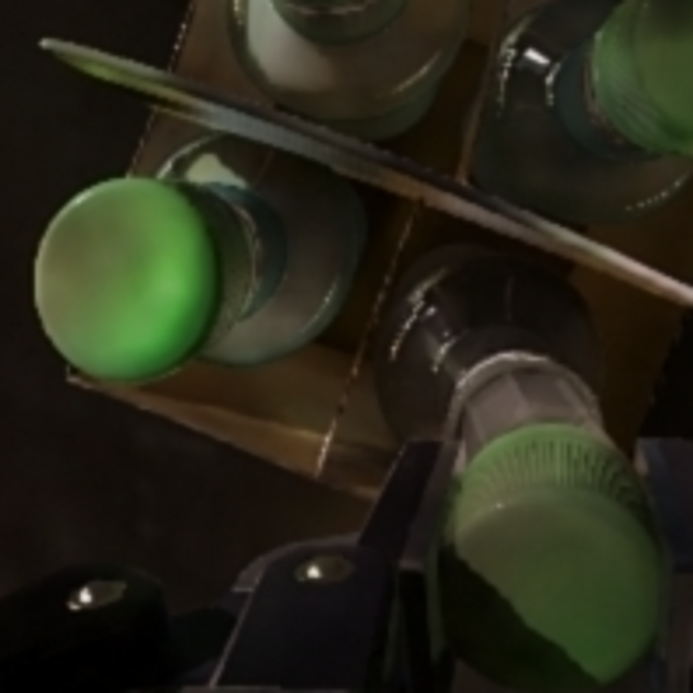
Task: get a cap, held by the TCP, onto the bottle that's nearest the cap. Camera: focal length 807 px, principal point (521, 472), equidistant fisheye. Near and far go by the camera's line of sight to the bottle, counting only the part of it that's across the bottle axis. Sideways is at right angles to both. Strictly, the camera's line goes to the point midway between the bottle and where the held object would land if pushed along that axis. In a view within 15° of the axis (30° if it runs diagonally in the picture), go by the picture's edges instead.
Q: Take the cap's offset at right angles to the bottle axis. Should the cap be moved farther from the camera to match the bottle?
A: No
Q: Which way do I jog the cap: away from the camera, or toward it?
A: toward
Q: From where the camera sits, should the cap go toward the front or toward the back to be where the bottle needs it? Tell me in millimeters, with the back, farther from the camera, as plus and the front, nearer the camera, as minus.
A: -4.0 mm
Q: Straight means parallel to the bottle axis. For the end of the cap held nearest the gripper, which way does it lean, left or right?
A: left
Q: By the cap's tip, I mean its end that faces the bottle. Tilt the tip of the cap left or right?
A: Left
